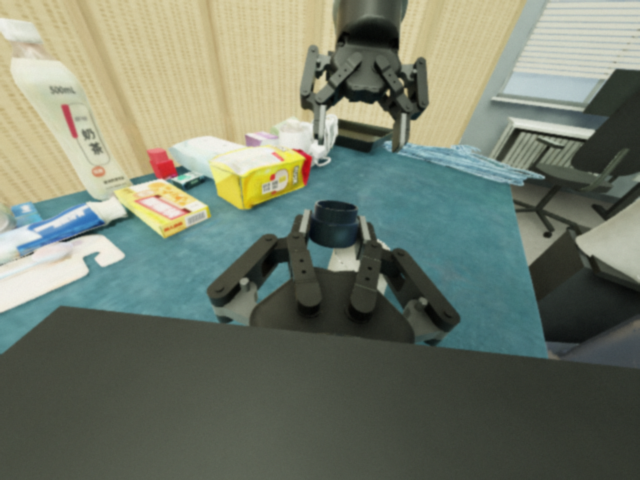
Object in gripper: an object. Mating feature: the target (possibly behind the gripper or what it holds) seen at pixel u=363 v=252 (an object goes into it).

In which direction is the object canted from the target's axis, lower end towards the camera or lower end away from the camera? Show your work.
Lower end at (331, 239)
30 mm back along its center line: (336, 206)
If it were straight, that would be at (336, 210)
The difference has a component of 5.5 px away from the camera
At about 0.64 px/mm, that's 5.5 / 0.64 = 8.6 mm
Its top leans asin(8.6 / 30) = 17° that way, so its lower end points towards the camera
Answer: Towards
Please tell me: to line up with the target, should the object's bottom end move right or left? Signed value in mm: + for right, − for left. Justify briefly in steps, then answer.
Lower end at (331, 239), target at (363, 252)
Gap along the axis ≈ 8.8 mm
Pushed straight in, it lands at (330, 246)
Its miss has a component of 33.3 px left
Scale that way ≈ 1.11 px/mm
Offset = 33.3 / 1.11 = 30.0 mm
Answer: 30.0
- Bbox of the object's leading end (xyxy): [308, 231, 355, 249]
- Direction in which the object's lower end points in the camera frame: [-0.11, 0.92, 0.39]
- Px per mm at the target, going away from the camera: 0.7
